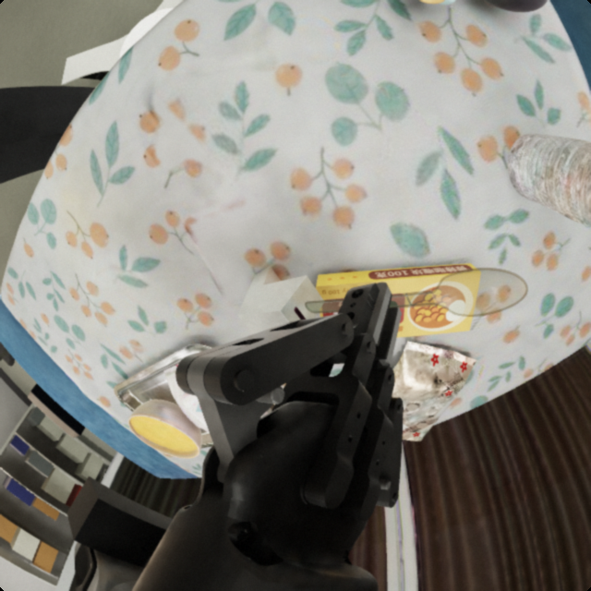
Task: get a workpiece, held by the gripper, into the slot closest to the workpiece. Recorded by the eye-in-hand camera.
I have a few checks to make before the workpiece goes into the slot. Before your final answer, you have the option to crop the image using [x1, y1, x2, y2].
[270, 230, 370, 330]
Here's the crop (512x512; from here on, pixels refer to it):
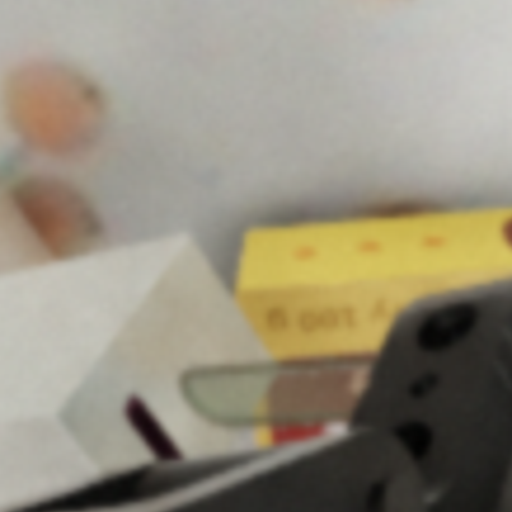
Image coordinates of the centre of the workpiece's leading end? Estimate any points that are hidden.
(187, 400)
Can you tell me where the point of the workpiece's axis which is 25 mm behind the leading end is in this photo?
(337, 387)
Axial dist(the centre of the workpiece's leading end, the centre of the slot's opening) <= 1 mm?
yes
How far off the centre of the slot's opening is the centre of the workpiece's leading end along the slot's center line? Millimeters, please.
0.2 mm
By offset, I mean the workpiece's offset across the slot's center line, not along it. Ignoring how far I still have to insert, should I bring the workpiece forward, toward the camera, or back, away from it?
I should bring it forward.
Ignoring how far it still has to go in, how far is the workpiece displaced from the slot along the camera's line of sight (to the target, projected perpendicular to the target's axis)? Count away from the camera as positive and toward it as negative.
+5.8 mm
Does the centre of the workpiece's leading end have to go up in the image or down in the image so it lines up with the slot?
down
